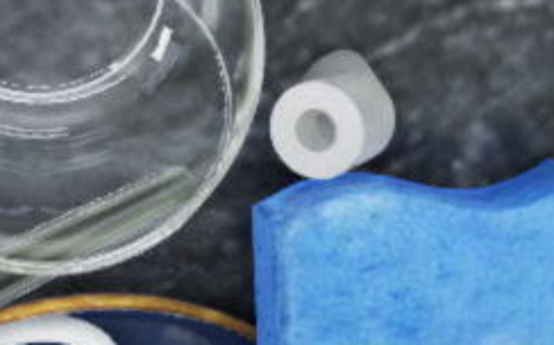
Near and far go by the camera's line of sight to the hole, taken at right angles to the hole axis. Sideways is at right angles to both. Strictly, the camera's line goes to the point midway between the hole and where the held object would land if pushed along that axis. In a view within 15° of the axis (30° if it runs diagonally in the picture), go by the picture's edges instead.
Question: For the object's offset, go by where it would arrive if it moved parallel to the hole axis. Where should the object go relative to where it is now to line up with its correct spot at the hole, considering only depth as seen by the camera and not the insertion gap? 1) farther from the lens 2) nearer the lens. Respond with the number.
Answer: 1

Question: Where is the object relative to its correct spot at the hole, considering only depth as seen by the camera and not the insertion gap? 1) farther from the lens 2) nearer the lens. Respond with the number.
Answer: 2

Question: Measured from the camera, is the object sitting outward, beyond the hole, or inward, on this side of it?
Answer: Inward

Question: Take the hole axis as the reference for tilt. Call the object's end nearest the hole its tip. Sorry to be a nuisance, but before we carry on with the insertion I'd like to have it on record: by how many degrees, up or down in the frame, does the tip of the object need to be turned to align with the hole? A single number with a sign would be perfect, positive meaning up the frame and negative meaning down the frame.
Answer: -2°
